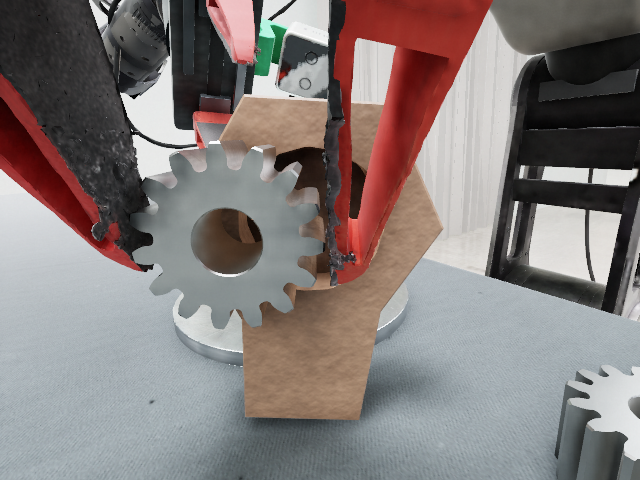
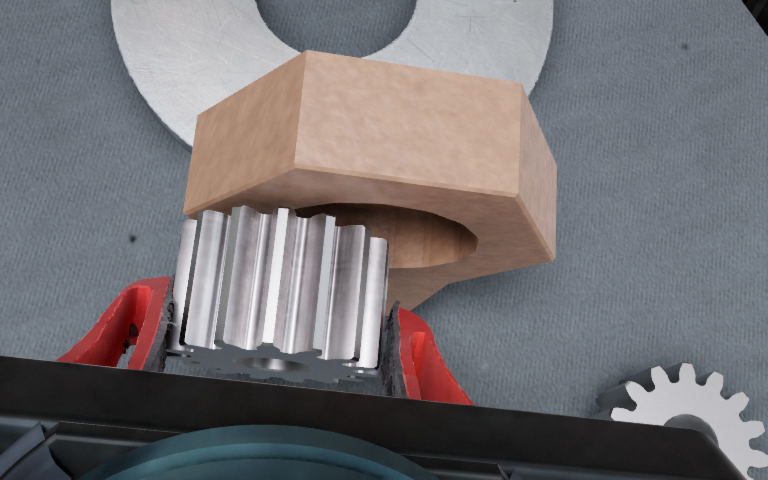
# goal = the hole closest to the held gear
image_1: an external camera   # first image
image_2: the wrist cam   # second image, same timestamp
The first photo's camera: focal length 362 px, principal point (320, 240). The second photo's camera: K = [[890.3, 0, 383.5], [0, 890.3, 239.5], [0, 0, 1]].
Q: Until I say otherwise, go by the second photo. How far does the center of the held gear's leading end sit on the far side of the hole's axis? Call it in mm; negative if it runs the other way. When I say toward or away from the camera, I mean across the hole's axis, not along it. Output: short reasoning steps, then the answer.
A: The second photo: leading end at (287, 240), hole at (374, 239)
The first photo: leading end at (248, 217), hole at (311, 222)
Let g be the gap along the axis, d the offset away from the second photo's camera, and s the offset to the right in the second photo
s ≈ -17.9 mm
In the second photo it looks 1.7 mm out along the axis: 0.95 g + 0.3 d + 0.02 s = 1.7
In the first photo it looks -1.2 mm out along the axis: 0.22 g + 0.97 d - 0.06 s = -1.2
Solving: g = 3.1 mm, d = -3.1 mm
Final answer: -3.1
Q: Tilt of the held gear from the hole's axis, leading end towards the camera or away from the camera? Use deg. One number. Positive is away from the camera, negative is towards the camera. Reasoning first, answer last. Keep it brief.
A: If it were straight, the held gear would be seen about 73° from end-on
It's seen about 73° from end-on
Its rear end leans 73 - 73 = 0°
Final answer: 0
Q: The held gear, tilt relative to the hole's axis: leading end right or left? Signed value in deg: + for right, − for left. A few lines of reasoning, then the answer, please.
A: Leading end at (287, 240)
20 mm back along its center line: (276, 336)
If it were straight, that would be at (276, 336)
The difference has a component of 0.6 px left
At about 5.1 px/mm, that's 0.6 / 5.1 = 0.1 mm
Its rear end leans asin(0.1 / 20) = 0° that way
Final answer: 0
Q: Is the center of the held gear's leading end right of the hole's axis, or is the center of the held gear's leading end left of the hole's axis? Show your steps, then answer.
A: Leading end at (287, 240), hole at (374, 239)
Gap along the axis ≈ 3.1 mm
Pushed straight in, it lands at (289, 226)
Its miss has a component of 86.6 px left
Scale that way ≈ 4.84 px/mm
Offset = 86.6 / 4.84 = 17.9 mm
Final answer: left
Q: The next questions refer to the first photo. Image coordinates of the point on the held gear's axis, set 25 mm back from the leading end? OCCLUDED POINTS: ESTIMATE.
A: (227, 242)
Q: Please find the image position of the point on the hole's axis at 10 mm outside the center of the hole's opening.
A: (311, 231)
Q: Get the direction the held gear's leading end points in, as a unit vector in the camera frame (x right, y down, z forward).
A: [-0.01, -0.27, 0.96]
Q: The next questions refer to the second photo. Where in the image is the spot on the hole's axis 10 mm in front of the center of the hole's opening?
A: (371, 285)
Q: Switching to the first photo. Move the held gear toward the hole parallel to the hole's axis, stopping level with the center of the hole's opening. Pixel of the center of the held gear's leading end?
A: (249, 215)
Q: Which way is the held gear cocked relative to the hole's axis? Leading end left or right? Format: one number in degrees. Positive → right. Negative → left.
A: 0
